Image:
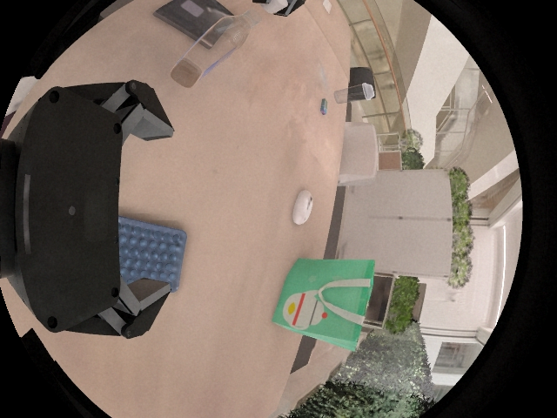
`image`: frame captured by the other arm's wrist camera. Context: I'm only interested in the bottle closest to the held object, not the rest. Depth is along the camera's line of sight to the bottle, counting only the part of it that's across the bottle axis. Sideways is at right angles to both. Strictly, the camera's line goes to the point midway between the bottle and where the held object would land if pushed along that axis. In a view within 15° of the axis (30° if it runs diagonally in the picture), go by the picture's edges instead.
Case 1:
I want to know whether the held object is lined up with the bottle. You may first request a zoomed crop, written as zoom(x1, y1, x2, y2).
zoom(220, 0, 320, 100)
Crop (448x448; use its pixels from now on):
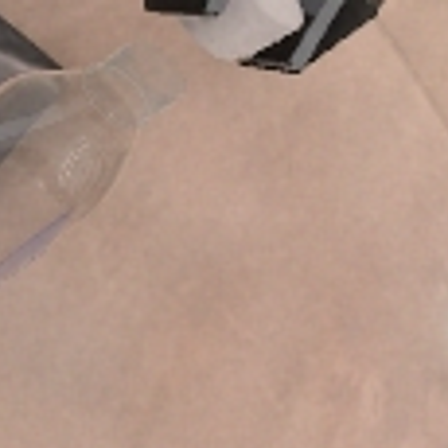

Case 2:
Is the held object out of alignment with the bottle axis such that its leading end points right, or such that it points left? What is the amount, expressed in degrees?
0°
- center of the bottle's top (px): (154,71)
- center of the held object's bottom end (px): (206,25)
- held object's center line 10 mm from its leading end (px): (232,10)
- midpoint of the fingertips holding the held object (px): (225,34)
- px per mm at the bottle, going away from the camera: 1.4
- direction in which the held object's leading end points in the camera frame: [-0.78, -0.03, 0.62]
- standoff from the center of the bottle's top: 24.4 mm
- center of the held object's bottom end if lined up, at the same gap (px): (214,34)
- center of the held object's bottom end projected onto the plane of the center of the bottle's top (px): (146,63)
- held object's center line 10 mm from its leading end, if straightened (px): (232,10)
